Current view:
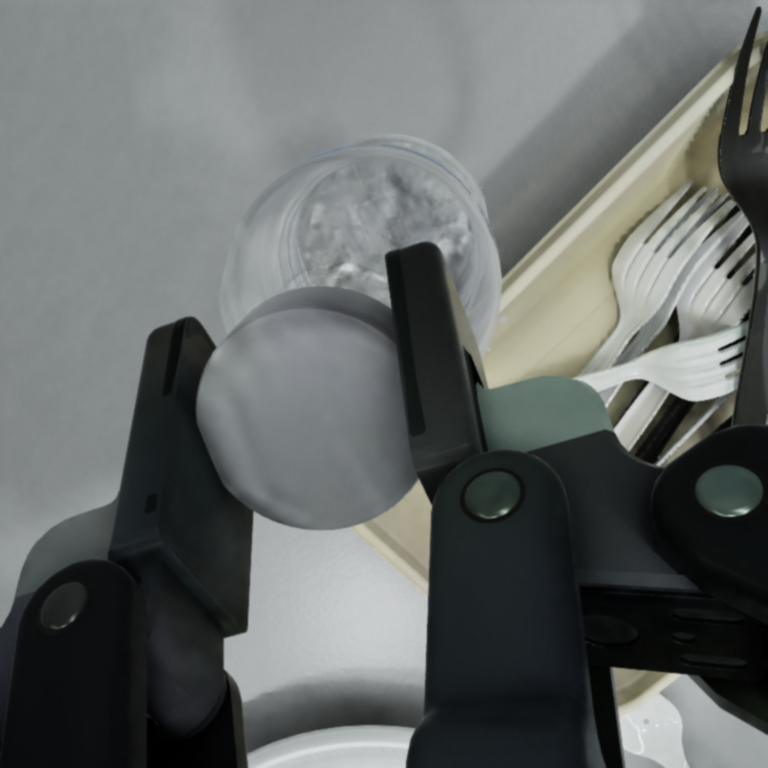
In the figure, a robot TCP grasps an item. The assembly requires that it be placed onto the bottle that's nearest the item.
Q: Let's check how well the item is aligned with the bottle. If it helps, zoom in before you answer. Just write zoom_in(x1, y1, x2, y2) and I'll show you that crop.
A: zoom_in(170, 150, 570, 550)
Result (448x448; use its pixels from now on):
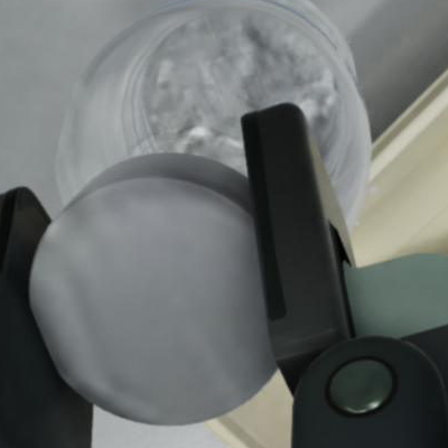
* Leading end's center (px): (176, 271)
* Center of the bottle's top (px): (184, 220)
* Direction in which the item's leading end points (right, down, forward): [0.08, -0.32, 0.94]
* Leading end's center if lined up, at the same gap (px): (160, 268)
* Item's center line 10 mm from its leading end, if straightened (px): (164, 297)
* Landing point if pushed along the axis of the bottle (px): (197, 223)
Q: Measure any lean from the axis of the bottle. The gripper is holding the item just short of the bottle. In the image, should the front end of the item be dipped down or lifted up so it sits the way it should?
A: down
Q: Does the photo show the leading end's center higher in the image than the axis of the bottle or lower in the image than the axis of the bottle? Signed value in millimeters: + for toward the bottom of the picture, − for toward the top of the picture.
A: 0
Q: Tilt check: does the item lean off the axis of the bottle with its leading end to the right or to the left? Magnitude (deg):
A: 1° right
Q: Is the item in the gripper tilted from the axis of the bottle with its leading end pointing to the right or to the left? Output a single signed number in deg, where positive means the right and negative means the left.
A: 1
